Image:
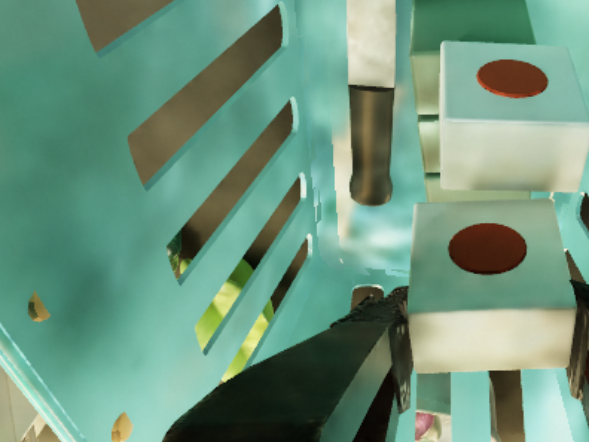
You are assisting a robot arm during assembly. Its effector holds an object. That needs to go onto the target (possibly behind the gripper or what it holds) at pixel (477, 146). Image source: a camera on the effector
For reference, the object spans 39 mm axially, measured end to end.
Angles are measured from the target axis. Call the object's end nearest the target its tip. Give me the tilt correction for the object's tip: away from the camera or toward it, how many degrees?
Toward the camera, 4°
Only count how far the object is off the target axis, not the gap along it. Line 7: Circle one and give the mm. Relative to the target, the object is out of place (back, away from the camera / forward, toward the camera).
Forward, toward the camera, 2 mm
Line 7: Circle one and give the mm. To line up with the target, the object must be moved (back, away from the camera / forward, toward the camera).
Back, away from the camera, 2 mm
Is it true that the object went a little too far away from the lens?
No
